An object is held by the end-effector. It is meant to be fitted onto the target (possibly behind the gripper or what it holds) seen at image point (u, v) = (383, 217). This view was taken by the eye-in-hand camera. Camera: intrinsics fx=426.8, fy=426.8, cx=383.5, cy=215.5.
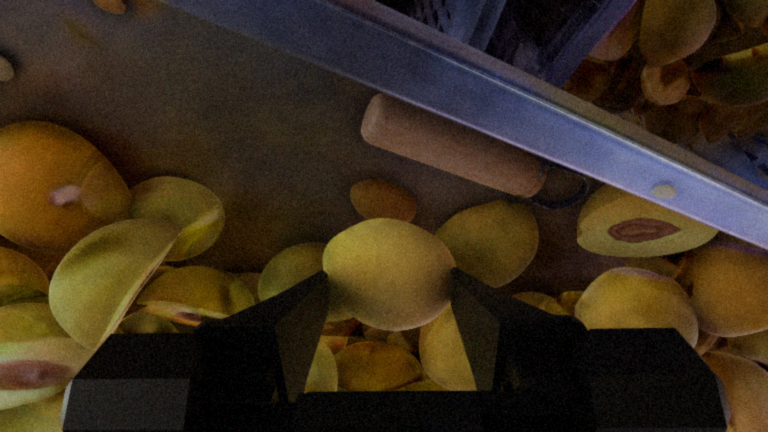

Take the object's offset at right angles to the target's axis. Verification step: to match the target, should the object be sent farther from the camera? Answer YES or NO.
NO
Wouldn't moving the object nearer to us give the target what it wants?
Yes
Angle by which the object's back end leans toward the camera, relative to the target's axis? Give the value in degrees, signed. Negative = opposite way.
11
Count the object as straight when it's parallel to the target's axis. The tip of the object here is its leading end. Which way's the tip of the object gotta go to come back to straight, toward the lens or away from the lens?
Toward
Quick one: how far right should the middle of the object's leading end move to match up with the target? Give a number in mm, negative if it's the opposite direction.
-3
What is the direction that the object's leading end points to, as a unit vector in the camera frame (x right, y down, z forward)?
[-0.01, -0.57, 0.82]
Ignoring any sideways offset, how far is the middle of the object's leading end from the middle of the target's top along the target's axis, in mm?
32 mm
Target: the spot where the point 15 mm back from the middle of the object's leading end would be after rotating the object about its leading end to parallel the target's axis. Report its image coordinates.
(391, 295)
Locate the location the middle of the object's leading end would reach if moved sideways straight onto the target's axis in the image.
(385, 263)
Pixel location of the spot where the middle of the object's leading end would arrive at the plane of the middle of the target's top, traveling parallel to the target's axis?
(388, 224)
